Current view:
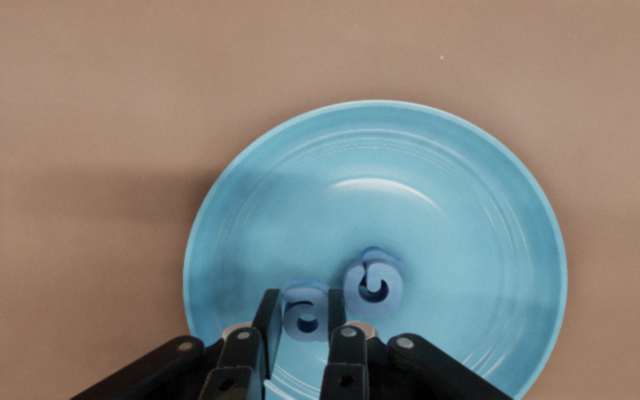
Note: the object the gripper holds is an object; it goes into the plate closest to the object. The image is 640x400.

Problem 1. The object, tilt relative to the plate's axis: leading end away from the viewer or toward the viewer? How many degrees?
Toward, 15°

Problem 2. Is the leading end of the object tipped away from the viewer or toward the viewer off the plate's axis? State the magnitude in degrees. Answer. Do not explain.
Toward, 15°

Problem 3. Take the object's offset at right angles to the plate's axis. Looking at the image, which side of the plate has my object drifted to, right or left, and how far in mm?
Left, 32.0 mm
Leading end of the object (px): [307, 304]
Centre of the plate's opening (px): [370, 295]
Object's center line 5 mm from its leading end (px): [307, 311]
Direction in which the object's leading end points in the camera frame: [0.02, -0.40, 0.92]
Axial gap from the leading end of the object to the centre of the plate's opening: 10.0 mm
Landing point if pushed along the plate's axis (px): [309, 296]
